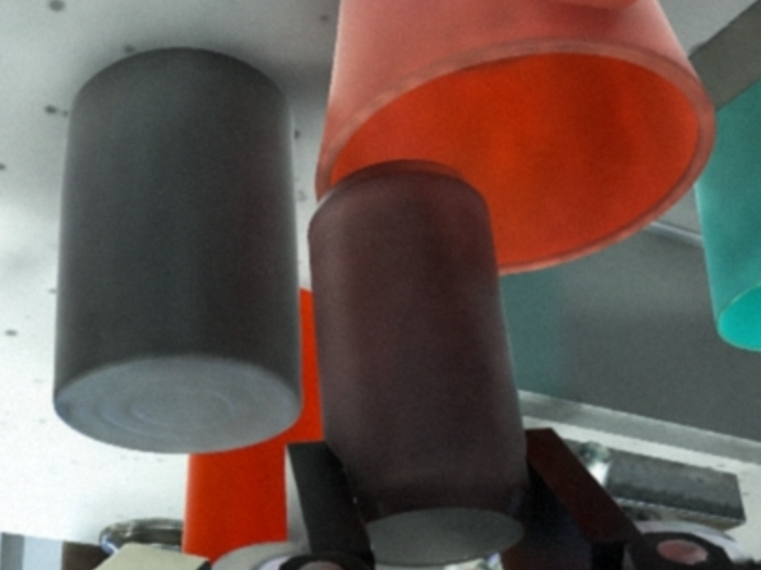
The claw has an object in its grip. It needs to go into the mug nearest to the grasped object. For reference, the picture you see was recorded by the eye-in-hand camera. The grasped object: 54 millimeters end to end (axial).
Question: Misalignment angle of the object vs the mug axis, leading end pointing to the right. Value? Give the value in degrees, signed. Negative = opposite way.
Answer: -1
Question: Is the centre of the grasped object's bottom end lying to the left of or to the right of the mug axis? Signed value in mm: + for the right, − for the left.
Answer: -17.3
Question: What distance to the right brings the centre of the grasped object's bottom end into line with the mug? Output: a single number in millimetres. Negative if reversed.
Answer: +17.3
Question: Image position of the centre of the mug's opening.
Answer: [509, 177]
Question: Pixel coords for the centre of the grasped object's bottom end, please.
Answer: [394, 207]
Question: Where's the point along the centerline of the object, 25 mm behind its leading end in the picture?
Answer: [411, 349]
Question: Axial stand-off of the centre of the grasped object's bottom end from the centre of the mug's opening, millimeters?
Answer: 2.1 mm
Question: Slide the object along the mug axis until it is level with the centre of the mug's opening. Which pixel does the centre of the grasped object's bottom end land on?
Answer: [393, 196]
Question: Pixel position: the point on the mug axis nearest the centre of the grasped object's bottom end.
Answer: [510, 189]
